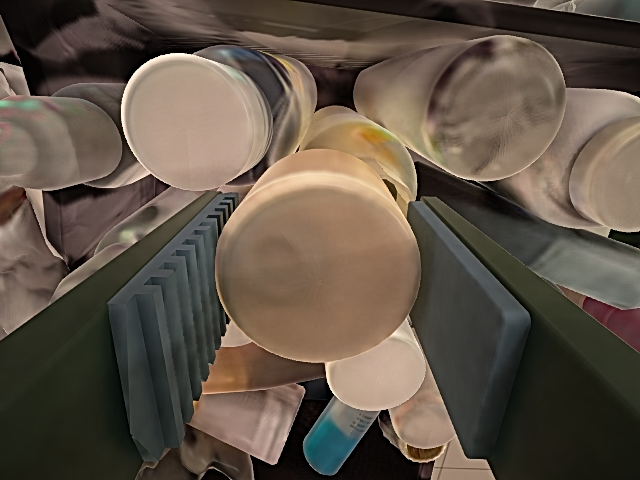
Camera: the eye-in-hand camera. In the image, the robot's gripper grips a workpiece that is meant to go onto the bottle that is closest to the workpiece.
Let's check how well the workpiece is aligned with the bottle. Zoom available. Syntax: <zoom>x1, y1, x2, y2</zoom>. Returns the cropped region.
<zoom>170, 110, 480, 420</zoom>
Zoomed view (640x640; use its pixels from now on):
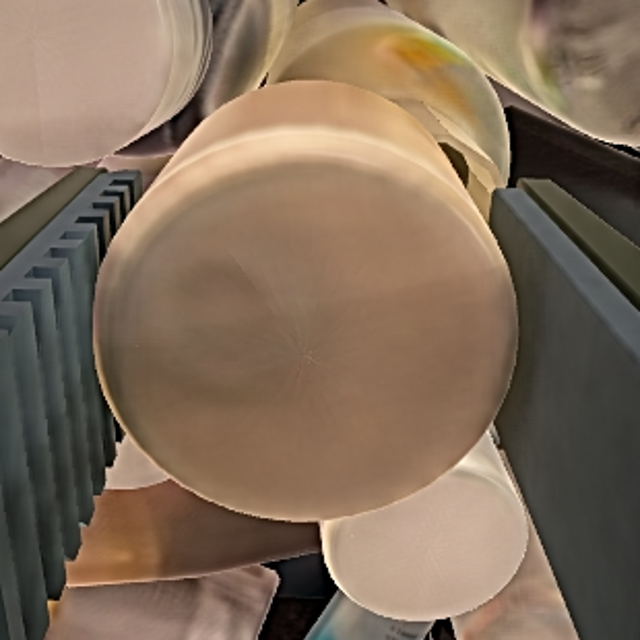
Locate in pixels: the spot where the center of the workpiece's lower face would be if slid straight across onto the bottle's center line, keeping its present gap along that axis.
(432, 289)
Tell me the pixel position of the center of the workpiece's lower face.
(310, 236)
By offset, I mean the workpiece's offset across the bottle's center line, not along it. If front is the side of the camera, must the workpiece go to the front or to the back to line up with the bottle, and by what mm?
To the back, 11.5 mm.
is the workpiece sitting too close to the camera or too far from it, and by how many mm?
too close to the camera, 11.5 mm
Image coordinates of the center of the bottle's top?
(410, 235)
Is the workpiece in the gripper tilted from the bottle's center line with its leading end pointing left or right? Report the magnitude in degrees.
right, 1°
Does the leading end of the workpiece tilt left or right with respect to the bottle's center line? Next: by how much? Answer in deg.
right, 1°
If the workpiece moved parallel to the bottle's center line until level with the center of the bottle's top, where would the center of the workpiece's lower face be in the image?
(308, 189)
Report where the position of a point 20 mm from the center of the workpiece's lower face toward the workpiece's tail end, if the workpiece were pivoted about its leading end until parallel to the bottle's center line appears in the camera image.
(314, 302)
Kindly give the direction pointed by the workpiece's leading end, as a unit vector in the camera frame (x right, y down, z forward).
[0.00, -0.37, 0.93]
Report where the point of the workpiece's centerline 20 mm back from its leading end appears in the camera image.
(310, 299)
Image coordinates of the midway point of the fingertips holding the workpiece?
(310, 277)
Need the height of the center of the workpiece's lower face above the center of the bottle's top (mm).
20.9 mm
